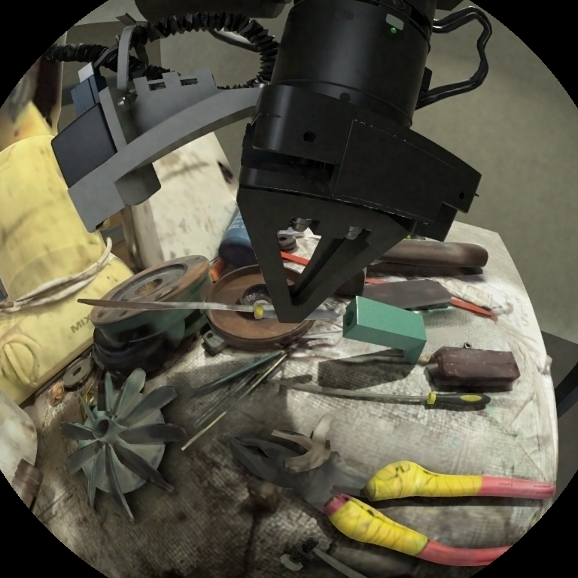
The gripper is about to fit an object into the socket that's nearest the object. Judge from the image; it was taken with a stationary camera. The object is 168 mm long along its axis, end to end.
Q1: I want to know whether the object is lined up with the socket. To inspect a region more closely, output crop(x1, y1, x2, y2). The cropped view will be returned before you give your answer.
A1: crop(280, 260, 380, 360)
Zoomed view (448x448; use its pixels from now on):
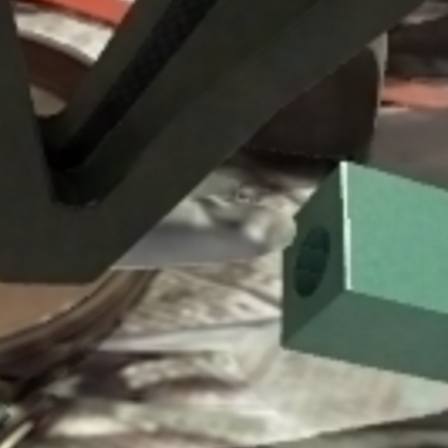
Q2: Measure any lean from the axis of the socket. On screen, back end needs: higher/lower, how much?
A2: Higher, 13.0°
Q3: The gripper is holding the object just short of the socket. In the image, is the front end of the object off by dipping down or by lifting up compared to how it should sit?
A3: up
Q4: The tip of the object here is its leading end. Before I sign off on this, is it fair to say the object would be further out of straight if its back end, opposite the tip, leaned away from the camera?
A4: No
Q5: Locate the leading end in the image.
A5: (290, 230)
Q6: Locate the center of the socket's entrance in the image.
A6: (311, 261)
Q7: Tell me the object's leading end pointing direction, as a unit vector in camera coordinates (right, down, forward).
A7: [0.97, 0.03, 0.25]
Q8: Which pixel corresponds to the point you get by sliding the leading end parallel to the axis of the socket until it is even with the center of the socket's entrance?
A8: (314, 236)
